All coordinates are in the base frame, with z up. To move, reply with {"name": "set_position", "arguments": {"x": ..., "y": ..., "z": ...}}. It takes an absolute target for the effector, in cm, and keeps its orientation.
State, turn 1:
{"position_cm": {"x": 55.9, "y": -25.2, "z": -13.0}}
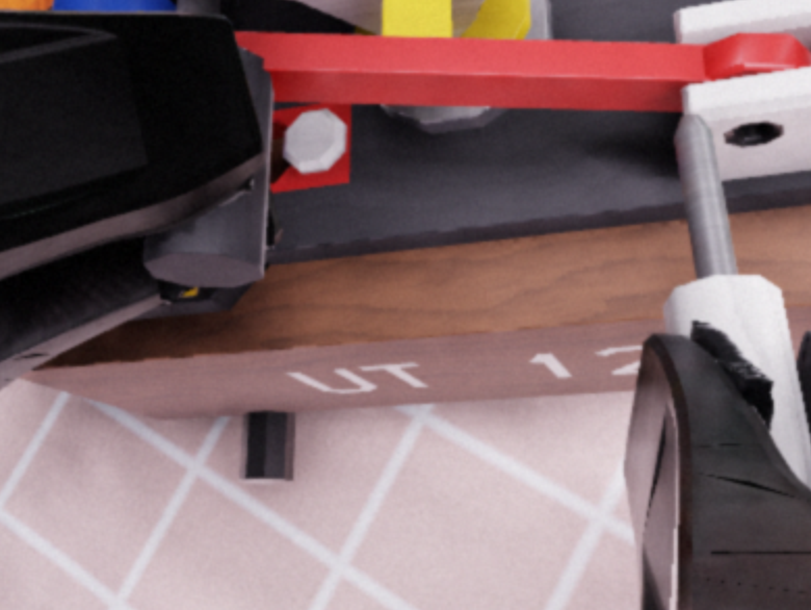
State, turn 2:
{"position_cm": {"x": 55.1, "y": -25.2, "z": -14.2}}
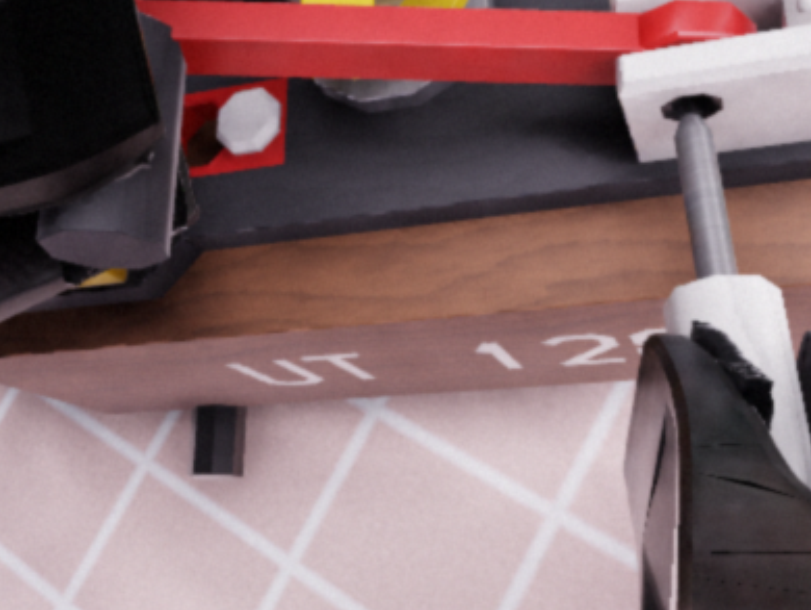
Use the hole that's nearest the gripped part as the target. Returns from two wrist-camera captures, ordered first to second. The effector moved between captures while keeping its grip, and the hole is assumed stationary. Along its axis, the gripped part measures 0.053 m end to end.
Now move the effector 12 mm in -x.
{"name": "set_position", "arguments": {"x": 53.9, "y": -25.2, "z": -14.2}}
